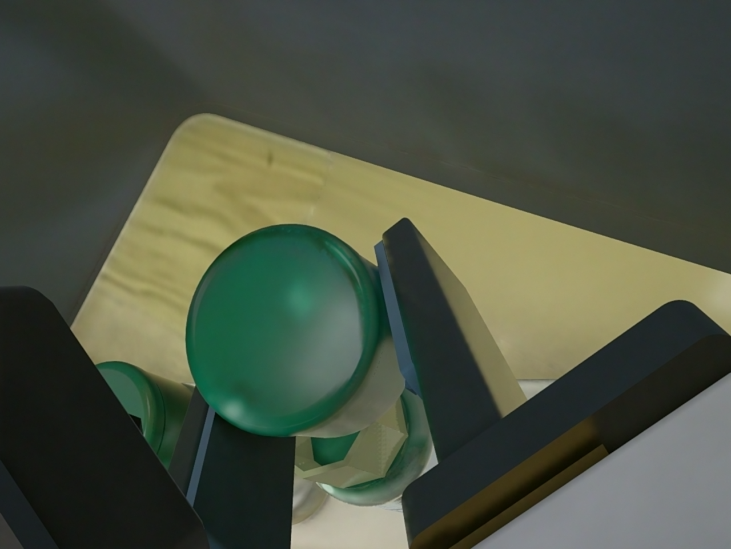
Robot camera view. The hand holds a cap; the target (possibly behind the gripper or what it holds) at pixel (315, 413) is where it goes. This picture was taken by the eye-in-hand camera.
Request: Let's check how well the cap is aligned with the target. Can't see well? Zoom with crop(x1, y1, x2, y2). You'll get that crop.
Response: crop(200, 129, 620, 549)
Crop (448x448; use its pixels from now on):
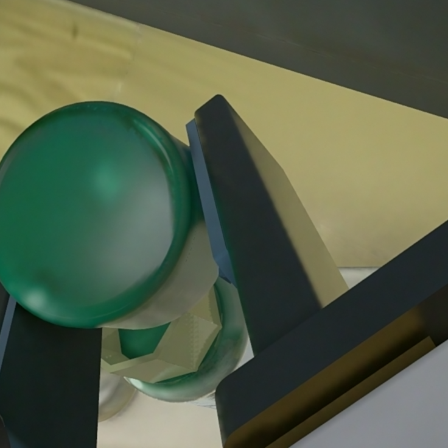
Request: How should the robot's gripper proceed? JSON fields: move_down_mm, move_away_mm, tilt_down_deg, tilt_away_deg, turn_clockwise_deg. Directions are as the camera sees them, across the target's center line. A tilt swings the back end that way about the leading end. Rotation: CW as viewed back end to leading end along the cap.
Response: {"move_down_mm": 13.8, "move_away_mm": 14.1, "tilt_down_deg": -5, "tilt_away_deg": 8, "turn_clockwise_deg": 0}
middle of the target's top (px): (123, 303)
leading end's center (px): (138, 229)
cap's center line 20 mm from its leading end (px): (87, 212)
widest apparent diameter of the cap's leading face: 196 px
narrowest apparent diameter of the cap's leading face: 176 px
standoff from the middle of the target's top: 29.2 mm
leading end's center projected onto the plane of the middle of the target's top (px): (204, 266)
